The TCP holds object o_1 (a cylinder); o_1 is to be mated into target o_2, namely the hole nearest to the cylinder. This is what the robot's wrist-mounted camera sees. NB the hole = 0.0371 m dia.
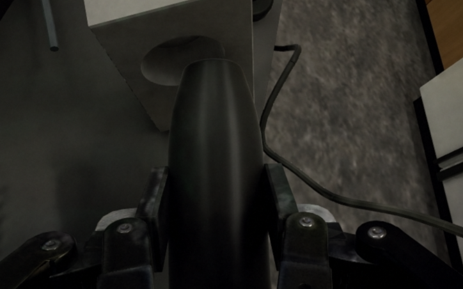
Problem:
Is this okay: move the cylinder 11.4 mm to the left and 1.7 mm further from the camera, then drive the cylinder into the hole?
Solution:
Not yet. Swing the cylinder's back end 13° to the right and 10° nearer to the camera, pivoting on its leading end. Then make that move, and push it straight in.
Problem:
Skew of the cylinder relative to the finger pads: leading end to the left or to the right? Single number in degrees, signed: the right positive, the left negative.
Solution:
-1
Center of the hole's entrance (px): (183,62)
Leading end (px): (212,68)
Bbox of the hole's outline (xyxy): [140, 35, 225, 85]
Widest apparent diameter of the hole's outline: 85 px
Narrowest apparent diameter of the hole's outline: 48 px
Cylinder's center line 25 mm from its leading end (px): (214,125)
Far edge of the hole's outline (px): (190,83)
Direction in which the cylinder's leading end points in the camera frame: [-0.05, -0.98, 0.19]
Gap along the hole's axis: 7.4 mm
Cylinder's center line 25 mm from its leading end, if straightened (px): (228,119)
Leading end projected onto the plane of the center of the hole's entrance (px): (208,53)
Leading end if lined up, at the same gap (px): (187,77)
